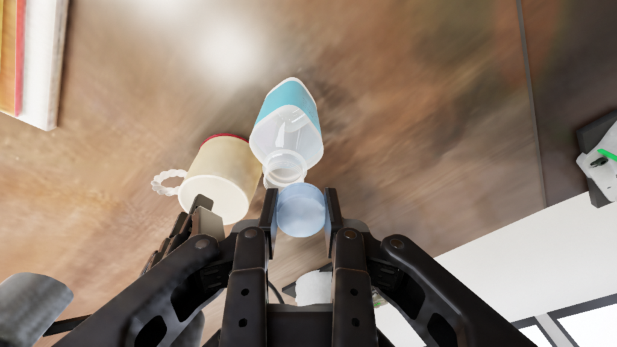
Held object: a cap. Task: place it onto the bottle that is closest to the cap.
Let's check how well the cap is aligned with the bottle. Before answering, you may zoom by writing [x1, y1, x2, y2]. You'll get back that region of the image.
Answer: [230, 120, 340, 230]
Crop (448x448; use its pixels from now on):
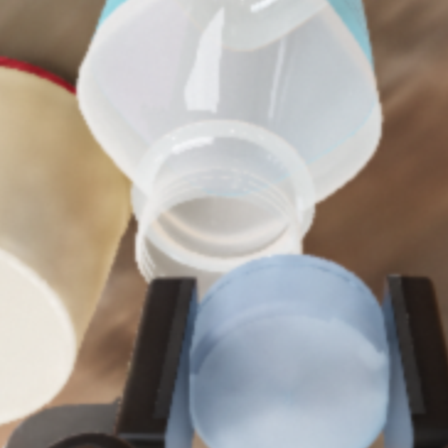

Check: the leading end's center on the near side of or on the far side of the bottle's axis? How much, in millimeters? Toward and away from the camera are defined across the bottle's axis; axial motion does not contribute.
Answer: 7.0 mm to the far side

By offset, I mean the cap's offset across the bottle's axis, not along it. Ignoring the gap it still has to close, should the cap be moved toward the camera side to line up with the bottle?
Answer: Yes

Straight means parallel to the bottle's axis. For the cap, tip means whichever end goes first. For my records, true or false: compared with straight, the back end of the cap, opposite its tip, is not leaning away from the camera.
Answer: True

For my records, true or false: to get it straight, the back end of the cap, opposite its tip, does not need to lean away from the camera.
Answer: False

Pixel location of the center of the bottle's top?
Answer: [218, 257]

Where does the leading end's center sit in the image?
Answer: [288, 339]

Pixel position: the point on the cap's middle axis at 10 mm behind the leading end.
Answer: [289, 375]

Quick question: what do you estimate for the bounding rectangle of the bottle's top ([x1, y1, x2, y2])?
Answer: [135, 189, 300, 318]

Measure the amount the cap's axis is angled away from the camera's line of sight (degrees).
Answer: 31

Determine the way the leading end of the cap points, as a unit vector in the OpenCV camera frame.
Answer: [-0.04, -0.40, 0.92]

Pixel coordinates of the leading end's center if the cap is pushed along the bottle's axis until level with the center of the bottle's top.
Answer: [288, 293]

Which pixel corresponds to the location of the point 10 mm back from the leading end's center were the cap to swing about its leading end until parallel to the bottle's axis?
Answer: [289, 386]

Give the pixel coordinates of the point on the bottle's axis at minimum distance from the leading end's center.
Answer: [214, 303]

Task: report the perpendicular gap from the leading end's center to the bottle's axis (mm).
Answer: 13.7
